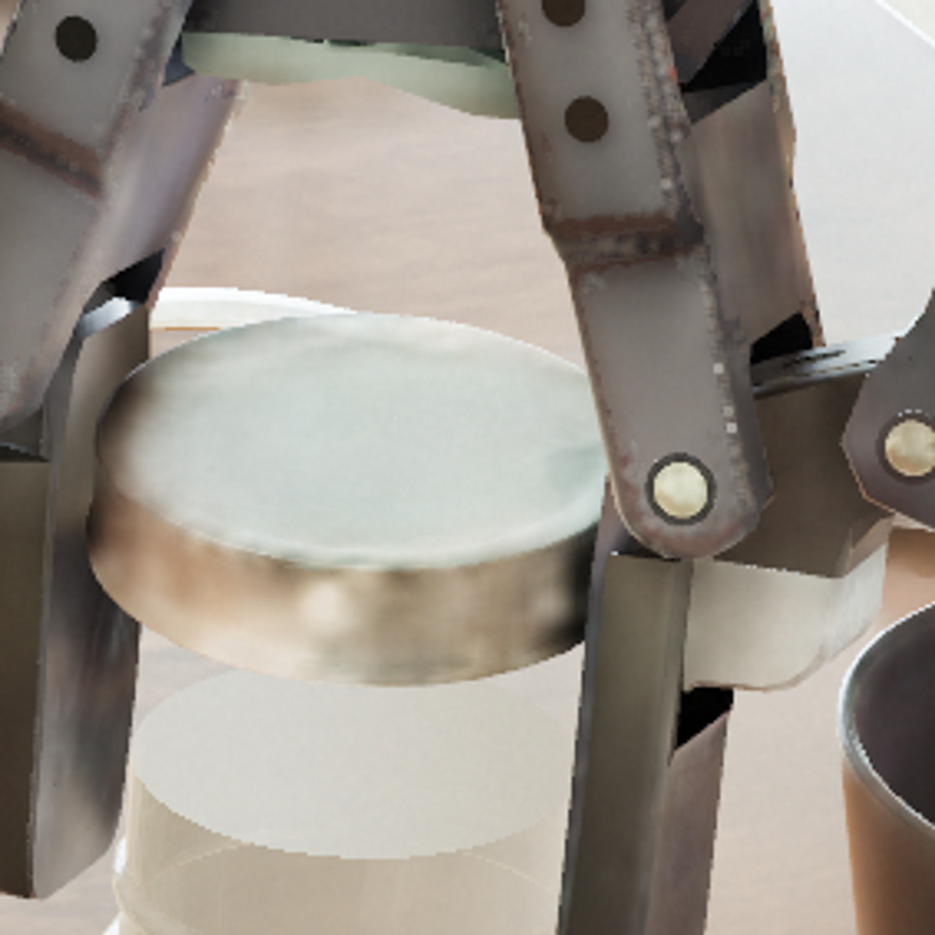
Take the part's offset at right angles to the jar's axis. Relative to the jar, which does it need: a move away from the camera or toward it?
toward
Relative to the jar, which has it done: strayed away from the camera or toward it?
away
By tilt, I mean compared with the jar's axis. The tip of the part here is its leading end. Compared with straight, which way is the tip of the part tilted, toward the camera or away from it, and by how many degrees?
Away from the camera, 4°
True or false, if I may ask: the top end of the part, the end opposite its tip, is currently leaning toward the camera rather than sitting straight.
True
